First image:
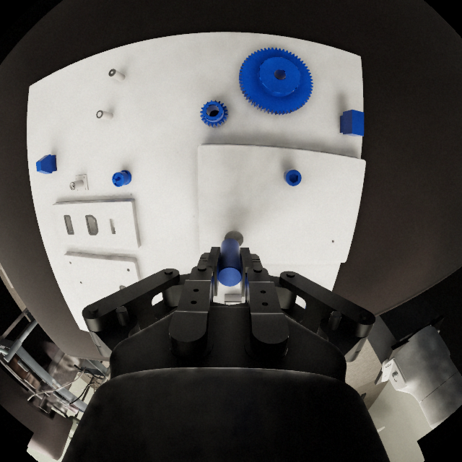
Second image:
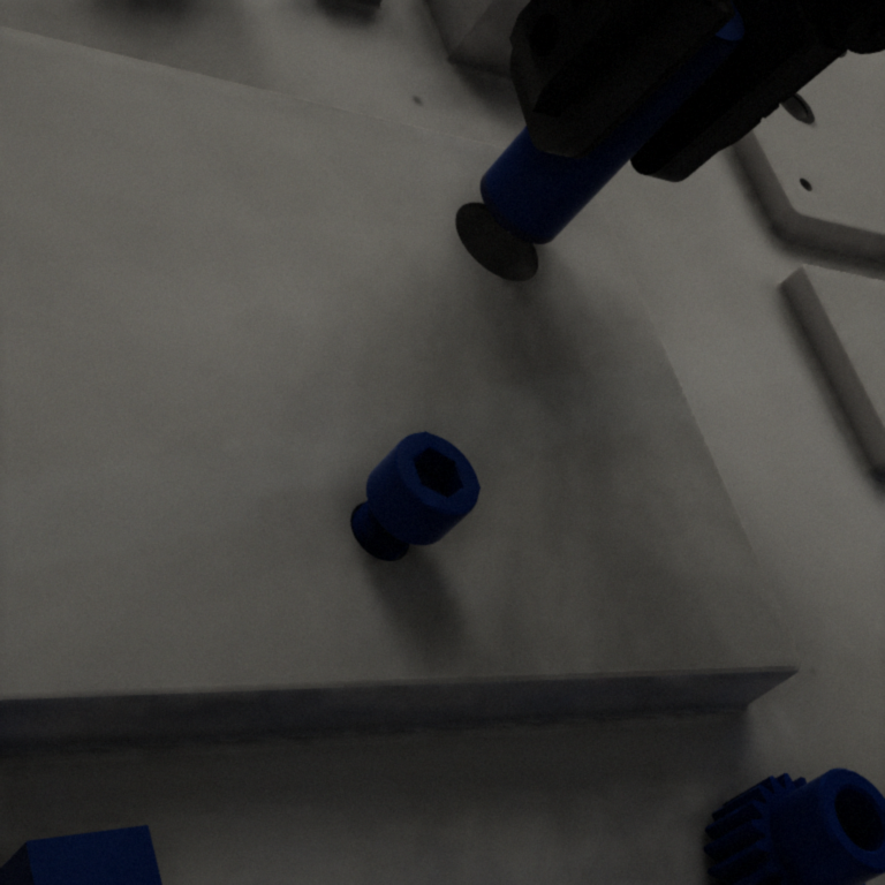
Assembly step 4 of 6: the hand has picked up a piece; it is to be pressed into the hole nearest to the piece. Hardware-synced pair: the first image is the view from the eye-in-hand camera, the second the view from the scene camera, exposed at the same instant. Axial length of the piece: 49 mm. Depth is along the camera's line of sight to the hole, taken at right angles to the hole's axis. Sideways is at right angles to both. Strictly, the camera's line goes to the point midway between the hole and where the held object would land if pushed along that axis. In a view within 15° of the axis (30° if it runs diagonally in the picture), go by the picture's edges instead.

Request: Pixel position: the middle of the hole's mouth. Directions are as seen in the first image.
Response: (233, 239)
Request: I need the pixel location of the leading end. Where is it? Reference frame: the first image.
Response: (230, 246)
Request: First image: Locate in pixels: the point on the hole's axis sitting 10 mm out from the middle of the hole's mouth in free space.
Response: (233, 244)
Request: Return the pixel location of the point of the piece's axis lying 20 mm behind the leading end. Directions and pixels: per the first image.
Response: (229, 256)
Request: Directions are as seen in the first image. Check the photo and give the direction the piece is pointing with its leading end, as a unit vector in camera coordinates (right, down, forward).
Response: [0.00, -0.36, 0.93]
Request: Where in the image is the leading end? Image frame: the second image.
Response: (517, 208)
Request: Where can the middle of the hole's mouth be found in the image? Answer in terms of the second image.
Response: (497, 241)
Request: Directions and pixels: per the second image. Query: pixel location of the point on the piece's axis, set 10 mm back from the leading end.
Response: (552, 170)
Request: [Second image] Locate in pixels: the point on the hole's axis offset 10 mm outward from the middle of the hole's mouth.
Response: (531, 203)
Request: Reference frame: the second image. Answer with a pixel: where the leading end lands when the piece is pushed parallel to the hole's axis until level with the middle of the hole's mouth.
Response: (504, 223)
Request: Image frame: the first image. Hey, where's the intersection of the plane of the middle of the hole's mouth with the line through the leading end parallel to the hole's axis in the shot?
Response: (230, 244)
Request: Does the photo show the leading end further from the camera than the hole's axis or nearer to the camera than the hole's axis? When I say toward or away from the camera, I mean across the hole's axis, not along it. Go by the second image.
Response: Further
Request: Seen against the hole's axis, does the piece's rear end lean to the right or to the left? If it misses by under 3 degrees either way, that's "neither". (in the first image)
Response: neither
